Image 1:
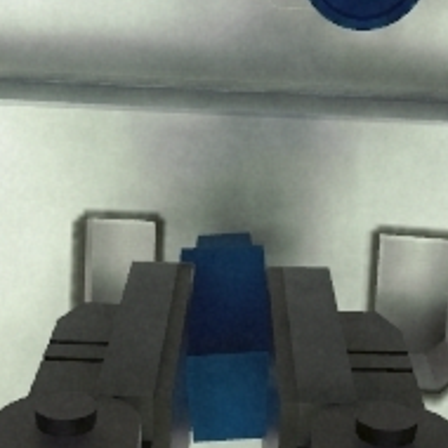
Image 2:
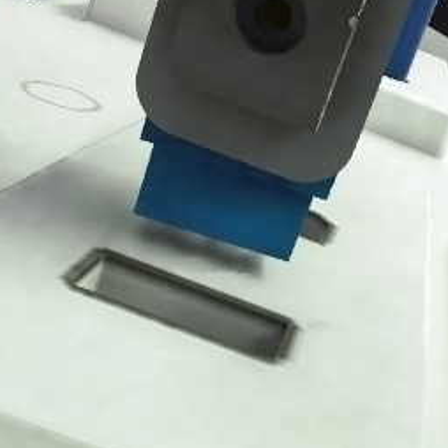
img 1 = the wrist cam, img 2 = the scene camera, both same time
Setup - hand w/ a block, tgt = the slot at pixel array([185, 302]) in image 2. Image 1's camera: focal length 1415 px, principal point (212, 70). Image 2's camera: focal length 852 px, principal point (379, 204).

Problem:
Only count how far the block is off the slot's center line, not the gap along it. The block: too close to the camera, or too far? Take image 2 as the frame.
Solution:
Too far
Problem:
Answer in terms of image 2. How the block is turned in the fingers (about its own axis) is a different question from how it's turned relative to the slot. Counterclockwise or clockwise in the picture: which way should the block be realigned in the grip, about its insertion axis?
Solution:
clockwise
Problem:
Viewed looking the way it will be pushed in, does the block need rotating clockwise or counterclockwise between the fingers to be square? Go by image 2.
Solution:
clockwise
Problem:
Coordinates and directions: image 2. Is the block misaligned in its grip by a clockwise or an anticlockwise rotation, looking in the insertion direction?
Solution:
Anticlockwise
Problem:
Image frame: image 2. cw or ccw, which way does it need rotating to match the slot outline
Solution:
cw
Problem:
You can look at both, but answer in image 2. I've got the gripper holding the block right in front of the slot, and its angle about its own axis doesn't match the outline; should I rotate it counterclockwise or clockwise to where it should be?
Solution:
Rotate it 8.9° clockwise.
